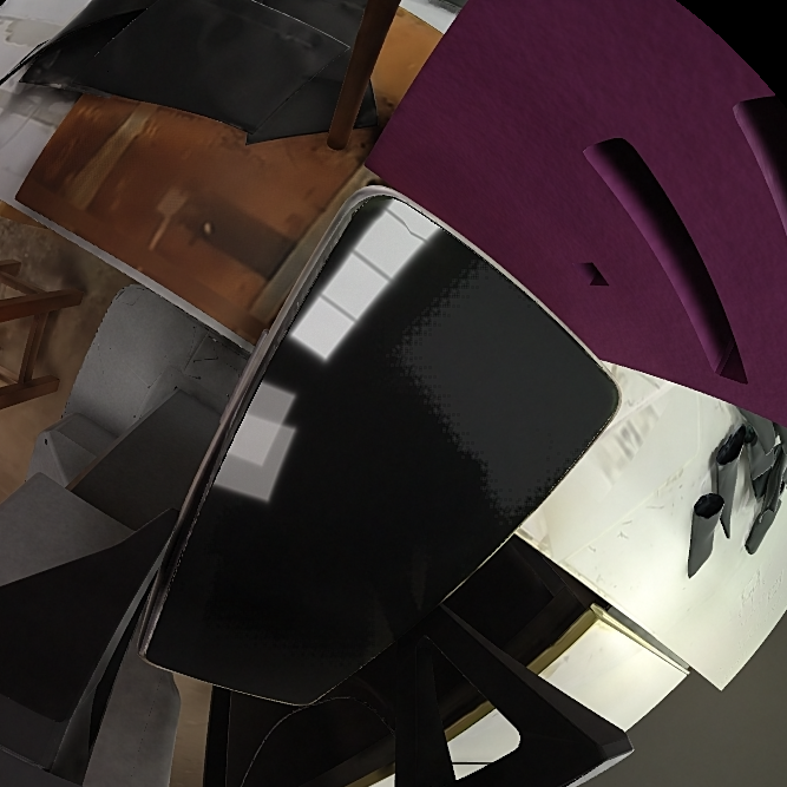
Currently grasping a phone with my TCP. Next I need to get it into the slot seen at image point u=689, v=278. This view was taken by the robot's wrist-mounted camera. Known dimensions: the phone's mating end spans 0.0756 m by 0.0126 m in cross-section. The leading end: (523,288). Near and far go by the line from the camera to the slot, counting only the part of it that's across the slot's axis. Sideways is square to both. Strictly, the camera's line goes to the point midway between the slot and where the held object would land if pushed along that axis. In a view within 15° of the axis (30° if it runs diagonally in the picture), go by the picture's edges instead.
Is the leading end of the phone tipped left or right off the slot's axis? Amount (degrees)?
1° right
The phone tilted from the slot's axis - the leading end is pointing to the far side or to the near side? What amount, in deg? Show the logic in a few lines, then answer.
If it were straight, the phone would be seen about 68° from end-on
It's seen about 79° from end-on
Its rear end leans 79 - 68 = 11° to the far side, so its leading end points to the near side
So: 11° to the near side
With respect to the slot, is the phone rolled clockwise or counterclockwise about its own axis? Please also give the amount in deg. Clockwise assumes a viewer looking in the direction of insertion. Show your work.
Across its leading end, its midline runs from (373,181) to (615,379)
Matched to the slot, that would run from (373,181) to (616,380)
So it's rolled about 1° clockwise
So: 1° clockwise
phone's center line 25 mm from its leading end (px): (454,386)
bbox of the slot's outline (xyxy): [578, 133, 749, 386]
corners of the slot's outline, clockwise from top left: (578,150), (623,133), (749,386), (713,373)
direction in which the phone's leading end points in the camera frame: [0.51, -0.75, -0.42]
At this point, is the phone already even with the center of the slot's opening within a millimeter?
no
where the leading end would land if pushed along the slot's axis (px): (594,184)
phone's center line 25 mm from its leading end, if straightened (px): (452,385)
